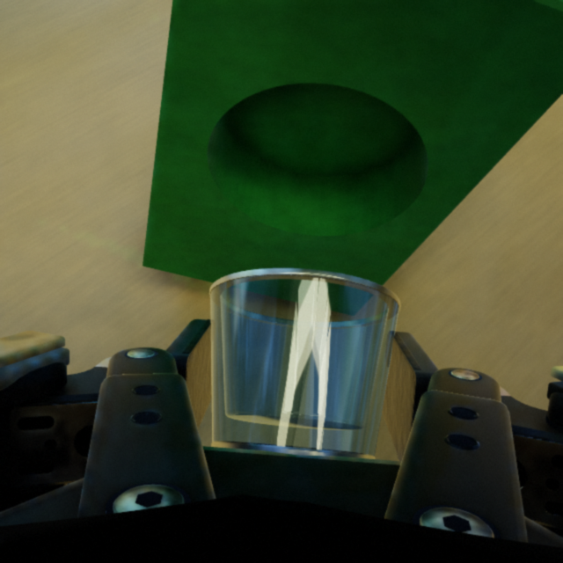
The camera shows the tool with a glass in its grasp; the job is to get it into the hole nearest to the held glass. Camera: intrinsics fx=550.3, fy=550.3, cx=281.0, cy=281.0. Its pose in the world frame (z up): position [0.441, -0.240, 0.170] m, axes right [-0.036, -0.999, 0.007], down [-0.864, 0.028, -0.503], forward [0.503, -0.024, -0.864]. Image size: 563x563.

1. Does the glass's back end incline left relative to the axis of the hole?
No
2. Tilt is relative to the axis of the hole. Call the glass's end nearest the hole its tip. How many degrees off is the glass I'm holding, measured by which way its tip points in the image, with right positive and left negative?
-2°
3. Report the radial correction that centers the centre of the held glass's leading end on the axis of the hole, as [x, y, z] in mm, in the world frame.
[0.1, 0.4, 23.2]
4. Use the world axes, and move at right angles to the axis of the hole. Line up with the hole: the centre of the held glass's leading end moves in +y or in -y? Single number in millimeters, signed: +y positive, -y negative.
0
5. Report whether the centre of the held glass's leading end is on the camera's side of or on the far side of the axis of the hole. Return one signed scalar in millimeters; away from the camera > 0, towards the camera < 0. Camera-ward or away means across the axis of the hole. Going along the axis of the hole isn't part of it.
23
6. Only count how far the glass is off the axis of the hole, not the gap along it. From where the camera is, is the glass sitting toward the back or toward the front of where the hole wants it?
back
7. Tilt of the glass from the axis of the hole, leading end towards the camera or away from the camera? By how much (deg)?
12 degrees towards
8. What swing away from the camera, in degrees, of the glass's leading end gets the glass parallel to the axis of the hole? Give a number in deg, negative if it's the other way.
12
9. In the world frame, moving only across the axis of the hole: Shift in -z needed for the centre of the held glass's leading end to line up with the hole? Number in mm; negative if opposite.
-23
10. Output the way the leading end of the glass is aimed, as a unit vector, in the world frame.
[0.97, -0.12, 0.21]
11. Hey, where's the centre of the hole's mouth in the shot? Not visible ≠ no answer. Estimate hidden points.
(315, 172)
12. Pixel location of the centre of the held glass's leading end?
(304, 299)
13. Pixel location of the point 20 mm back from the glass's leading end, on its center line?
(298, 376)
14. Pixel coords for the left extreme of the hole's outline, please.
(207, 161)
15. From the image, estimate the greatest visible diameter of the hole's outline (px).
221
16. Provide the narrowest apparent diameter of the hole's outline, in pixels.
152
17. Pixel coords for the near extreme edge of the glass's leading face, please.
(308, 268)
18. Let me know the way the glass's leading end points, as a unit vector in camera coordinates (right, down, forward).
[0.09, -0.95, 0.31]
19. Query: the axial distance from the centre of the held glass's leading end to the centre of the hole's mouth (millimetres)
23
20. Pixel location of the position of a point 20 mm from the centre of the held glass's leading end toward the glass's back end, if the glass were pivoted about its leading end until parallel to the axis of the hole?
(296, 371)
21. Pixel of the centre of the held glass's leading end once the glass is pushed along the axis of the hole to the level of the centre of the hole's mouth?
(311, 227)
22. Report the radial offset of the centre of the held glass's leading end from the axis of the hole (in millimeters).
23
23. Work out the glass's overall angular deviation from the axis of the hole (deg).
12
